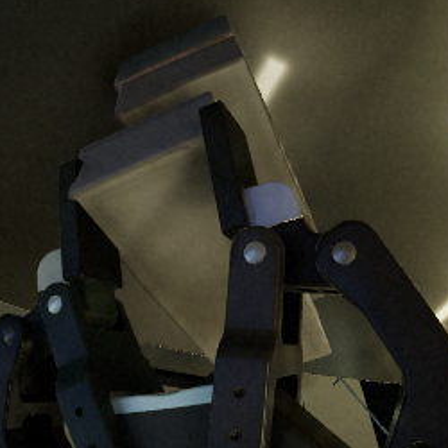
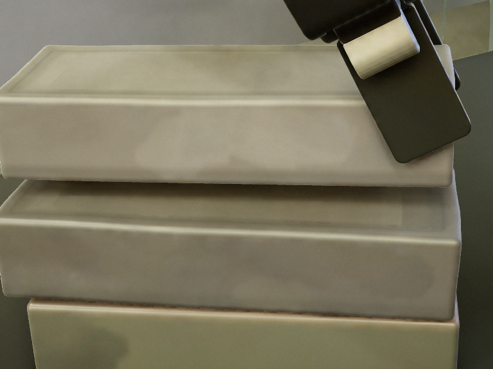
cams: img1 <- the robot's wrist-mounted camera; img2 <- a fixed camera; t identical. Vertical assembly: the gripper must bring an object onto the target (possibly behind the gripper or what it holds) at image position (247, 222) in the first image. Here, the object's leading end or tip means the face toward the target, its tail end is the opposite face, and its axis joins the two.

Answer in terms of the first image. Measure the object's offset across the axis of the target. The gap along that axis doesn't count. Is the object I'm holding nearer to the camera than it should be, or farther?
It's farther than it should be.
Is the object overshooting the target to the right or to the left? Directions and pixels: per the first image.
left
